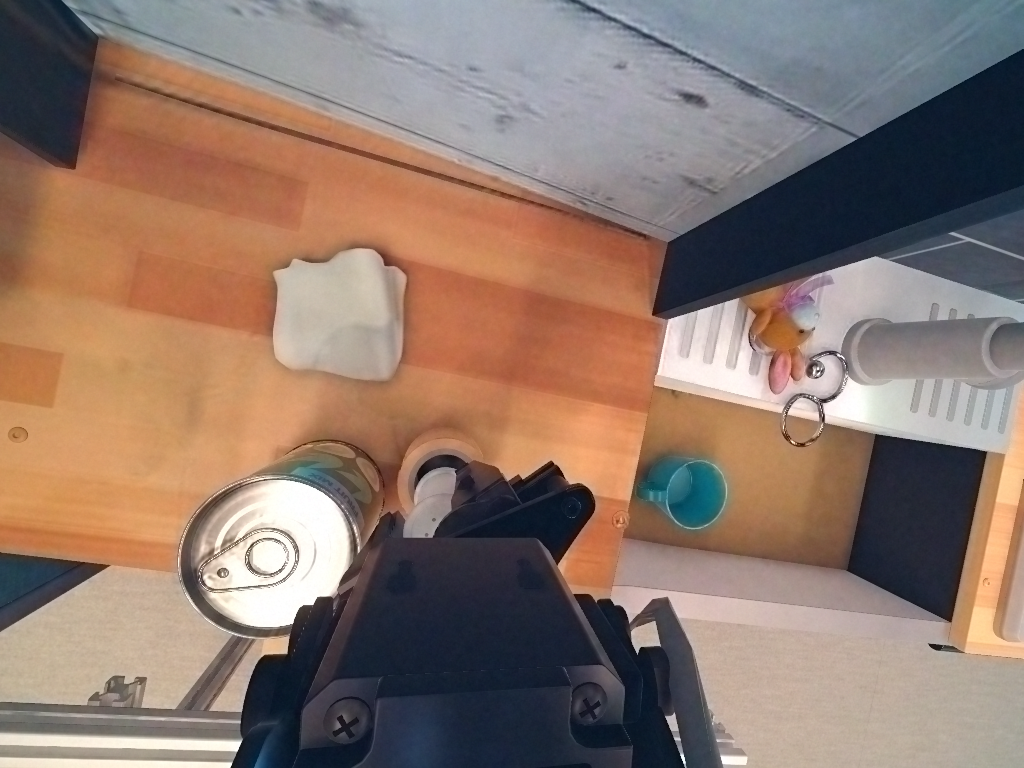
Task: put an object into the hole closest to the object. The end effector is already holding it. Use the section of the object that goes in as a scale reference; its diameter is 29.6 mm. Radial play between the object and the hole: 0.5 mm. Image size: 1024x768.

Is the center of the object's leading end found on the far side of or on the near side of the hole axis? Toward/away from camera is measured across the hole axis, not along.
Far side
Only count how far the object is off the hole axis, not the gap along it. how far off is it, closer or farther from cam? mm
farther, 5 mm
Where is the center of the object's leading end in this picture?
(444, 495)
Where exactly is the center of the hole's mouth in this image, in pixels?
(444, 483)
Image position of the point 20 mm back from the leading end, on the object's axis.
(444, 508)
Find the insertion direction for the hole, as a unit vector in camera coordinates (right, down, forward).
[-0.18, -0.04, 0.98]
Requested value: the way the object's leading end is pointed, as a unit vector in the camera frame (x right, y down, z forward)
[-0.16, -0.01, 0.99]
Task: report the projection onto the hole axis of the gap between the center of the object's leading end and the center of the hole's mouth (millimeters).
2
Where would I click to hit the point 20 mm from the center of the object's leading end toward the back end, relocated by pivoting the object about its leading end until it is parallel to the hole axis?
(444, 509)
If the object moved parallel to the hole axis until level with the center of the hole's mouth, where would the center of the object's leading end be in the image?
(444, 494)
